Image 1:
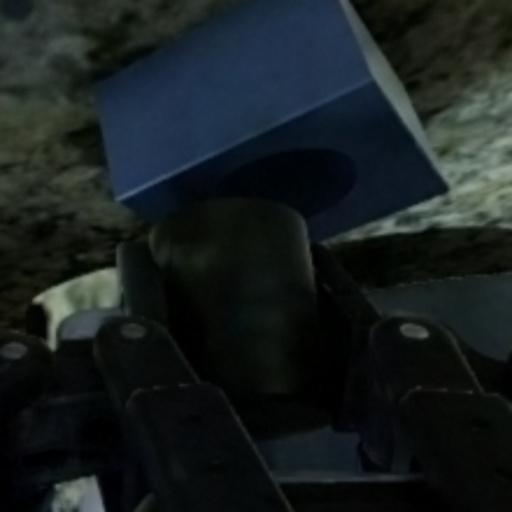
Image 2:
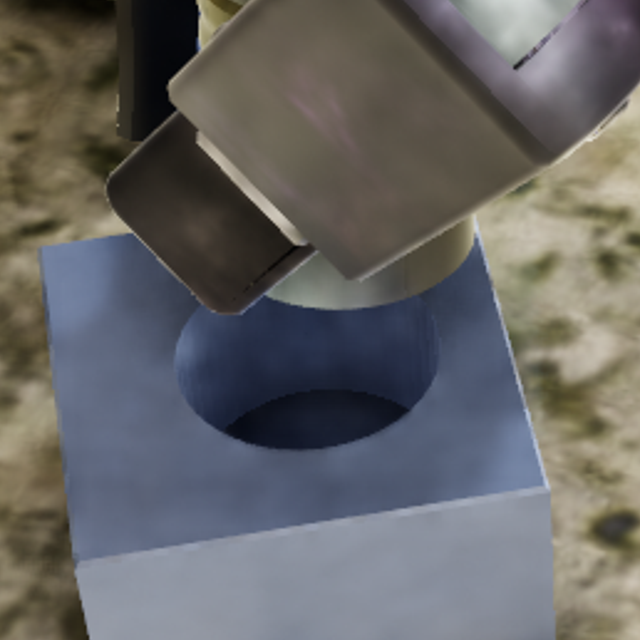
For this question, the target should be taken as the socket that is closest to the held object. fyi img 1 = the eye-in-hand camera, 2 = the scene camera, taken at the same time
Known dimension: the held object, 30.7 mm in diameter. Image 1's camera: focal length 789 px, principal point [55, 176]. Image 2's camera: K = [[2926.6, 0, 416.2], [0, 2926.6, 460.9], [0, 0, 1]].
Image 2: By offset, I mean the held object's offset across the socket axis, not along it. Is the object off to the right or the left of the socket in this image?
The right

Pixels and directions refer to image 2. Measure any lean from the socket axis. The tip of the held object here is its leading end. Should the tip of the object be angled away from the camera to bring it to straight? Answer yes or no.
yes

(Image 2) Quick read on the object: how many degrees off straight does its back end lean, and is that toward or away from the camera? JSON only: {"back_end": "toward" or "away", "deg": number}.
{"back_end": "away", "deg": 7}

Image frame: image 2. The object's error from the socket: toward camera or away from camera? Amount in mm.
Away from camera, 11.7 mm.

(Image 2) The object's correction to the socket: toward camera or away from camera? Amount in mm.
Toward camera, 11.7 mm.
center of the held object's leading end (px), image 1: [226, 235]
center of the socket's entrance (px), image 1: [280, 192]
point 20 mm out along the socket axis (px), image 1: [308, 280]
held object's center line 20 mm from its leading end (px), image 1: [236, 329]
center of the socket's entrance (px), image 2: [307, 352]
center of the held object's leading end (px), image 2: [344, 231]
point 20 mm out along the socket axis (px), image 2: [293, 226]
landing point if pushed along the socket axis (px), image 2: [349, 278]
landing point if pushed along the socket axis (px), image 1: [217, 202]

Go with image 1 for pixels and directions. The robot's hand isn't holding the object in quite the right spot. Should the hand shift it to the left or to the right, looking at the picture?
It should shift it to the right.
